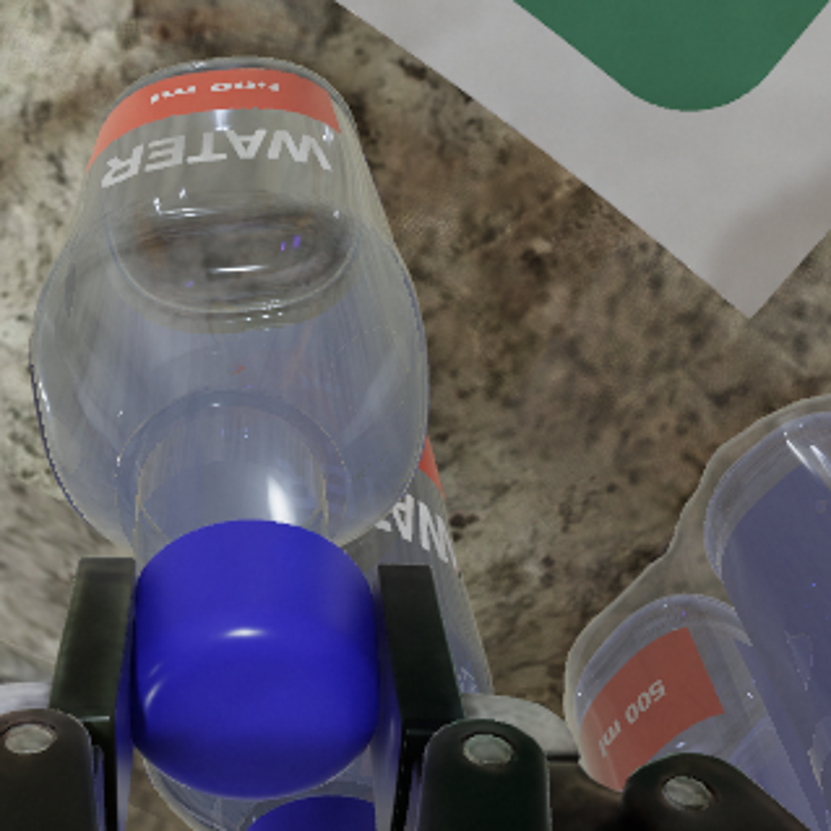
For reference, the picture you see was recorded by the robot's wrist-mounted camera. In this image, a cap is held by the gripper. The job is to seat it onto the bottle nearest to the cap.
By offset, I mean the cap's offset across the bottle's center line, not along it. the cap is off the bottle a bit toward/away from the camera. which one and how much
away, 5.9 mm
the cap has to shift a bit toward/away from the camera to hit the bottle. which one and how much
toward, 5.9 mm
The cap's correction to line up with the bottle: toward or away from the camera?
Toward
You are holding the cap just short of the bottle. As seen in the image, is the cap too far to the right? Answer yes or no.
Yes
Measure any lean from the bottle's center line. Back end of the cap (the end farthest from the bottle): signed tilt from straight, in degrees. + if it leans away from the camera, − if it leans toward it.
6°
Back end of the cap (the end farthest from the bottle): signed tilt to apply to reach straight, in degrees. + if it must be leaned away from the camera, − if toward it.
-6°
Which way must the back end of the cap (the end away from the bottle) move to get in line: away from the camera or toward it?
Toward it
